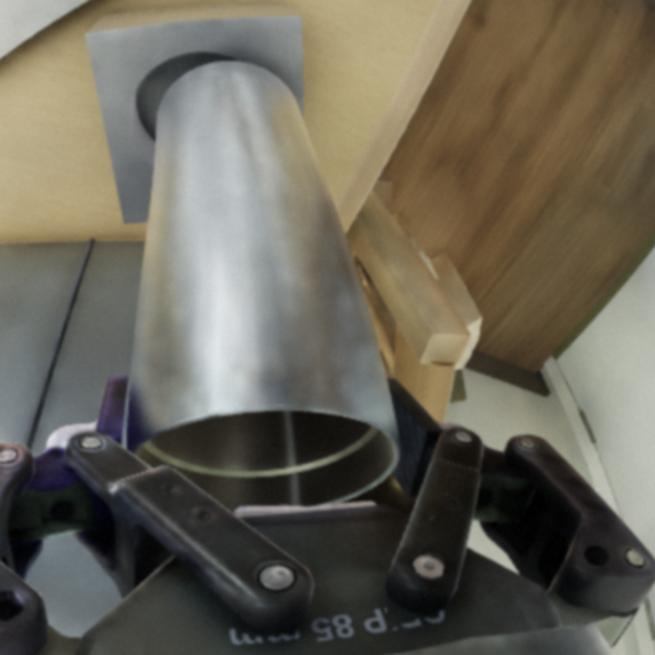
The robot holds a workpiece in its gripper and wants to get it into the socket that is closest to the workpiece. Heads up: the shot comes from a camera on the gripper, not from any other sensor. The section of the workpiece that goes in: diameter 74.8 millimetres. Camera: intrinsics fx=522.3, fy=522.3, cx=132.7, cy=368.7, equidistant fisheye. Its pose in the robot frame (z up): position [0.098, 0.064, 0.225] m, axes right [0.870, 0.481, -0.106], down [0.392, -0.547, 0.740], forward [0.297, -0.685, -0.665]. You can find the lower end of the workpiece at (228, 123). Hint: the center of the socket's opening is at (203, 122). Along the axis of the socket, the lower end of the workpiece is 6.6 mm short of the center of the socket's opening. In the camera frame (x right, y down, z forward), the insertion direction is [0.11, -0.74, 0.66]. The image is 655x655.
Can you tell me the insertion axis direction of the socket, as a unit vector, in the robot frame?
[0.00, 0.00, -1.00]
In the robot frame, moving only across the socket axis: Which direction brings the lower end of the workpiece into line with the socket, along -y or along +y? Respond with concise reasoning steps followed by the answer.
Move right ≈ -13.2 mm, along [0.79, 0.61, 0.00]
Move farther from the camera ≈ 1.3 mm, along [0.61, -0.79, 0.00]
y: -13.2 × 0.61 + 1.3 × -0.79 = -9.1 mm
Answer: -y
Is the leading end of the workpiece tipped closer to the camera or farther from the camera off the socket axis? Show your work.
If it were straight, the workpiece would be seen about 21° from end-on
It's seen about 30° from end-on
Its back end leans 30 - 21 = 9° farther from the camera, so its leading end points closer to the camera
Answer: closer
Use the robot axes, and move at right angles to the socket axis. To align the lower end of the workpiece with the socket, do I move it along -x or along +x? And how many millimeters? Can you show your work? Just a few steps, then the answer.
Move right ≈ -13.2 mm, along [0.79, 0.61, 0.00]
Move farther from the camera ≈ 1.3 mm, along [0.61, -0.79, 0.00]
x: -13.2 × 0.79 + 1.3 × 0.61 = -9.6 mm
Answer: 9.6 mm -x
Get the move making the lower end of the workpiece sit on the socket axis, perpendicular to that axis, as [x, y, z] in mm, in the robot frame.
[-9.6, -9.1, 0.0]
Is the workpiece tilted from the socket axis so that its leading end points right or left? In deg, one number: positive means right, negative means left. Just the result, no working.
-1
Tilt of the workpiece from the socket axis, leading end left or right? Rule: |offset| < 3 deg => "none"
none
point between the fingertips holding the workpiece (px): (252, 389)
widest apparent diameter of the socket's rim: 149 px
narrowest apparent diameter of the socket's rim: 134 px
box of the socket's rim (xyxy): [129, 51, 278, 186]
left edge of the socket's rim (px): (130, 128)
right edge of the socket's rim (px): (278, 119)
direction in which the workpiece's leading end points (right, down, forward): [0.07, -0.84, 0.55]
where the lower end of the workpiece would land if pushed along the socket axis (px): (228, 119)
